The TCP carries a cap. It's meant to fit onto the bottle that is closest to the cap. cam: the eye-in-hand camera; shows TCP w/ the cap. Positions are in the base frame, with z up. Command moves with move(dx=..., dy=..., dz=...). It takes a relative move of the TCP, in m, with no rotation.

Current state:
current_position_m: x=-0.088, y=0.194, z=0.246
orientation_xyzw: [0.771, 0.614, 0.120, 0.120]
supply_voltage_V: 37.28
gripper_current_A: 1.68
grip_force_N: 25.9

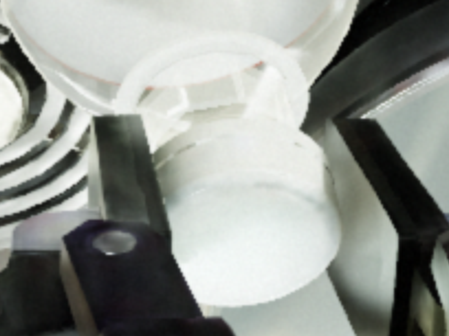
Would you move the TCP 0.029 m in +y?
move(dx=0.000, dy=0.029, dz=0.000)
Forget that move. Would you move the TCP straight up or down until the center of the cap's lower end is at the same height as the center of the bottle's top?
move(dx=0.000, dy=0.000, dz=-0.001)
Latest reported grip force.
25.9 N
